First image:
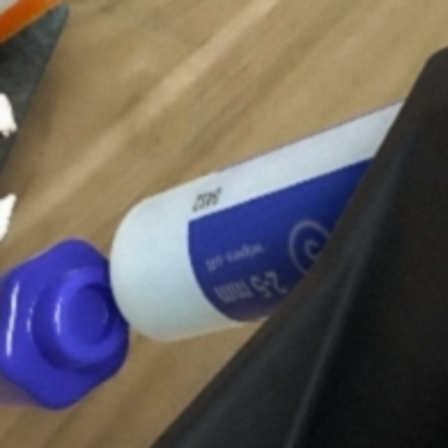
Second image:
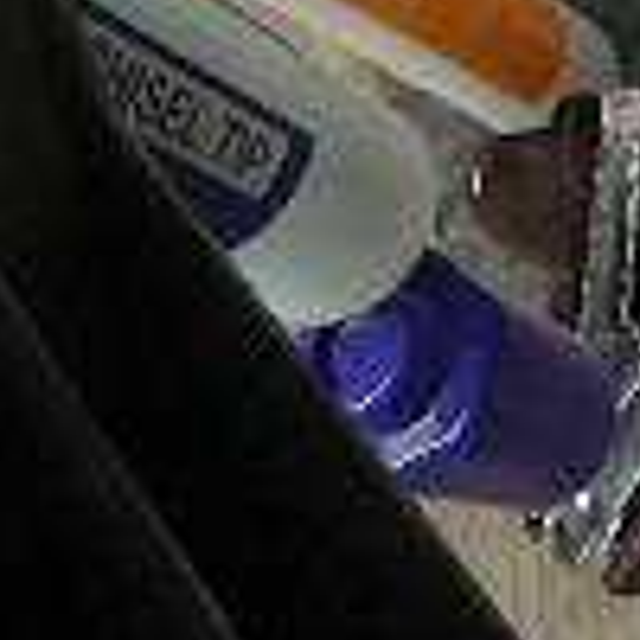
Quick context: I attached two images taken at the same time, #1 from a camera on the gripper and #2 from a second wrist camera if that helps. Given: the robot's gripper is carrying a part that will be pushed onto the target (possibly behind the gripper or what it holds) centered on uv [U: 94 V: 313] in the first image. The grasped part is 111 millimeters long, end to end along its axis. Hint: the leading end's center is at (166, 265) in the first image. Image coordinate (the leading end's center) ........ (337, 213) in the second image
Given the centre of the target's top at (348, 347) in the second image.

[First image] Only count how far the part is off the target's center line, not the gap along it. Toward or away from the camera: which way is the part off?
Away from the camera

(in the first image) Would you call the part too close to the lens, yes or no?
No

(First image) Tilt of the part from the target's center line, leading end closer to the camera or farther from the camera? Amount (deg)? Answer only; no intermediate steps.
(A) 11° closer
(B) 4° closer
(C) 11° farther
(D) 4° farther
B

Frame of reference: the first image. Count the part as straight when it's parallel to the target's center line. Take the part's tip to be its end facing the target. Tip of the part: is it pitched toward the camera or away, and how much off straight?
Toward, 4°
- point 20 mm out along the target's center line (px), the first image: (182, 289)
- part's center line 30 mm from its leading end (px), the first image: (324, 216)
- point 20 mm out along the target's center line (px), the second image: (188, 285)
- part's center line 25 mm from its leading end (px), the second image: (140, 98)
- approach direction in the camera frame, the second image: [0.69, 0.27, 0.68]
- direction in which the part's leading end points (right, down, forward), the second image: [0.66, 0.33, 0.67]
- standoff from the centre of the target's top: 3.6 mm
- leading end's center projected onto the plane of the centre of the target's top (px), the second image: (364, 225)
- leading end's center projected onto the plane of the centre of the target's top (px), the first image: (151, 270)
